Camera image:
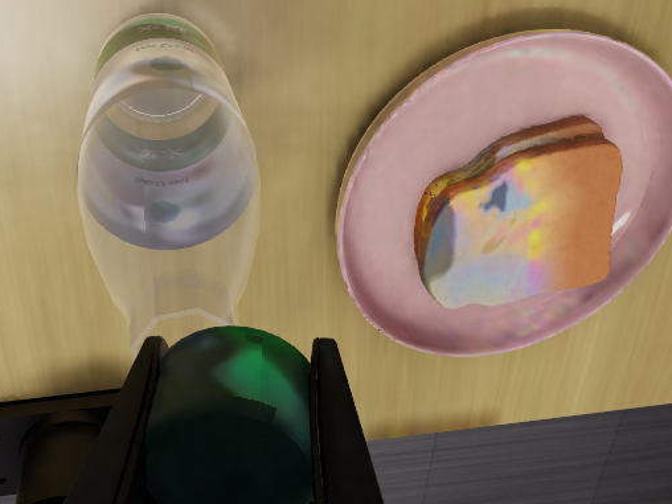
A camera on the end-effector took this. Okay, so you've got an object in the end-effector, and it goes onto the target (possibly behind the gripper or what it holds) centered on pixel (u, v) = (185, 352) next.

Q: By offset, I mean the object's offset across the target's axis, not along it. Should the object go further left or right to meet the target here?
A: left

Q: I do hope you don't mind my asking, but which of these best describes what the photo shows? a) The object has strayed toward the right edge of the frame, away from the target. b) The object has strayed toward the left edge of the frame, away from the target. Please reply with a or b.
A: a

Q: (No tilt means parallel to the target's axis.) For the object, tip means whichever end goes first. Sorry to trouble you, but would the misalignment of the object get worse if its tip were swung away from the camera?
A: Yes

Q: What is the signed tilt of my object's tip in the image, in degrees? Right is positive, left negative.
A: 11°

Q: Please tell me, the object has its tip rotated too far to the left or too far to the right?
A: Too far to the right.

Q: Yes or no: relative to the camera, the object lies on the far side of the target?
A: No

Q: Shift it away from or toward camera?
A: Away
